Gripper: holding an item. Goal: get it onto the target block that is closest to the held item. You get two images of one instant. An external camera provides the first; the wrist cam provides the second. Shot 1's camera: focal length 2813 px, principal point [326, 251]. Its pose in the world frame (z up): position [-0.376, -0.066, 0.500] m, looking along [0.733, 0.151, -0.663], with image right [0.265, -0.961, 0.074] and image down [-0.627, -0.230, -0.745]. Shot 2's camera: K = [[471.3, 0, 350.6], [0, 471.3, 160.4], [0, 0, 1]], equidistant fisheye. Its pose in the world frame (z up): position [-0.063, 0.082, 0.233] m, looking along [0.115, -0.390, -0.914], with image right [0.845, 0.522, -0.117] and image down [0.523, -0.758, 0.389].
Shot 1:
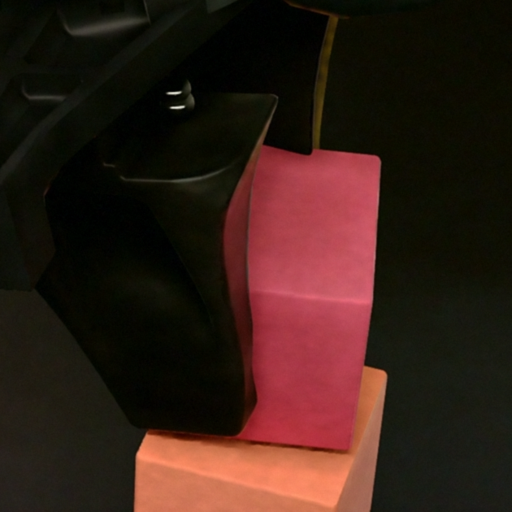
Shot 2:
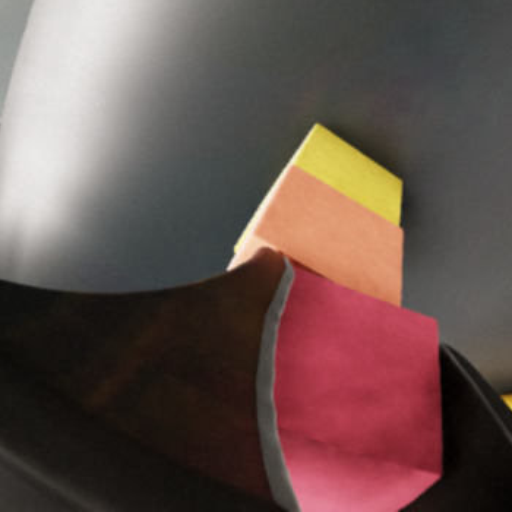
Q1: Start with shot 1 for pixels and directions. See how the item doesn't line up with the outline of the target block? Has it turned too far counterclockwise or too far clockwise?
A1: counterclockwise

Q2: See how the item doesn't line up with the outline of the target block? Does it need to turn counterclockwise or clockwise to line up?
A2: clockwise

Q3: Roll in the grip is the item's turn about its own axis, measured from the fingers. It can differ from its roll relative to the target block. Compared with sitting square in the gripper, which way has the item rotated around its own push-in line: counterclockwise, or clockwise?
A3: It has rotated counterclockwise, by 11 degrees.

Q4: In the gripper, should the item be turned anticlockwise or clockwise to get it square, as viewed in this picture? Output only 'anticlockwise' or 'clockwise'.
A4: clockwise

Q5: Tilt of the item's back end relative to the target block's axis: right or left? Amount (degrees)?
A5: 1 degree left

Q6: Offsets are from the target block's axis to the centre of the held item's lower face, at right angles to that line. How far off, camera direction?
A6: 8 mm too far from the camera.

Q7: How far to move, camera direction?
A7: 8 mm toward the camera.

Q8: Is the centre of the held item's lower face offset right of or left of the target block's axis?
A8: left
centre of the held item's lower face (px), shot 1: [259, 367]
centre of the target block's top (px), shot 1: [264, 411]
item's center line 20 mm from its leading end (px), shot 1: [265, 282]
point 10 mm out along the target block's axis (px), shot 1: [268, 369]
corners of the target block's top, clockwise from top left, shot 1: [195, 321], [390, 368], [337, 508], [133, 456]
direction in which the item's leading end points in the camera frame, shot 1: [-0.06, 0.74, 0.67]
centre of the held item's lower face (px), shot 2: [324, 345]
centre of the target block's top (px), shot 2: [288, 329]
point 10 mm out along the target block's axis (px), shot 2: [277, 362]
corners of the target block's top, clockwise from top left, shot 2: [251, 232], [403, 318], [318, 400], [191, 333]
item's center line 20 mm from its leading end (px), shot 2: [306, 419]
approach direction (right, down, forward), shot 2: [0.12, -0.39, 0.91]
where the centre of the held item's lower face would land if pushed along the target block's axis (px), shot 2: [326, 336]
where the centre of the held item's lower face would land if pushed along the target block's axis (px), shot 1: [258, 377]

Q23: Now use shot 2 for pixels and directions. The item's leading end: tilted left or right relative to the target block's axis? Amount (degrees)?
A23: 0 degrees

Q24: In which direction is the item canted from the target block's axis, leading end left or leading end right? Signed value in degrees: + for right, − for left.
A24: 0
